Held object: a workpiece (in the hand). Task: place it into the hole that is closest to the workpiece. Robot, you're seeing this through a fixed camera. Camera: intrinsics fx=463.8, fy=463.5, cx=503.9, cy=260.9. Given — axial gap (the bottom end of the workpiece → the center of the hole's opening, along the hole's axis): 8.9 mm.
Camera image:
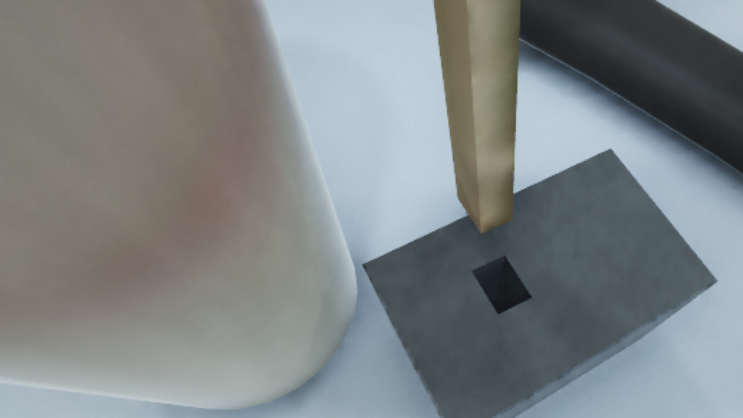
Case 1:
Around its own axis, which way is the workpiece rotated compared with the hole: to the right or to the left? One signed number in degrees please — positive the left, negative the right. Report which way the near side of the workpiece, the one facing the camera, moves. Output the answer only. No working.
1

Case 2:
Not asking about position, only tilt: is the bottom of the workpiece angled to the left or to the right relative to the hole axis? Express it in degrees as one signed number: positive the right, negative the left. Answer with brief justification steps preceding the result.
Bottom at (484, 209)
30 mm back along its center line: (477, 53)
If it were straight, that would be at (495, 75)
The difference has a component of 21.8 px to the left
At about 8.63 px/mm, that's 21.8 / 8.63 = 2.5 mm
Its top leans asin(2.5 / 30) = 5° that way, so its bottom points to the right
So: 5

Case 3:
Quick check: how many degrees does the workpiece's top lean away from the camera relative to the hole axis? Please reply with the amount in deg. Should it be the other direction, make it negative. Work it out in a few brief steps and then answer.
If it were straight, the workpiece would be seen about 31° from end-on
It's seen about 38° from end-on
Its top leans 38 - 31 = 7° further from the camera, so its bottom points nearer to the camera
So: 7

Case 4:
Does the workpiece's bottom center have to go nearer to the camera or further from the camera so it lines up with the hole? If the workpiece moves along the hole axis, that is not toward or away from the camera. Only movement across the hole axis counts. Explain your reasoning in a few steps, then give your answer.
Bottom at (484, 209), hole at (501, 284)
Gap along the axis ≈ 8.9 mm
Pushed straight in, it lands at (482, 233)
Its miss has a component of 47.6 px further from the camera
Scale that way ≈ 4.87 px/mm
Offset = 47.6 / 4.87 = 9.8 mm
So: nearer

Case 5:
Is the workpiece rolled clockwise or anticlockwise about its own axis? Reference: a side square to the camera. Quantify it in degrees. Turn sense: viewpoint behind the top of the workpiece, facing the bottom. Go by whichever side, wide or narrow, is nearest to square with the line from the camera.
anticlockwise, 27 degrees

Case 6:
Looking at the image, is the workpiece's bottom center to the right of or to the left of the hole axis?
left

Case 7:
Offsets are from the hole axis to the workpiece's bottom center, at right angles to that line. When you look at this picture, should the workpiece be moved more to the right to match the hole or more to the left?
right

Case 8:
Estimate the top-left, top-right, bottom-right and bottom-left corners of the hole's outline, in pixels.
(471, 270), (504, 254), (532, 297), (498, 315)

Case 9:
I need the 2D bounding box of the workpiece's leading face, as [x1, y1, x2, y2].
[457, 186, 512, 234]

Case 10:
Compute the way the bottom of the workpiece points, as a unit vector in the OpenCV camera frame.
[-0.01, 0.52, 0.86]
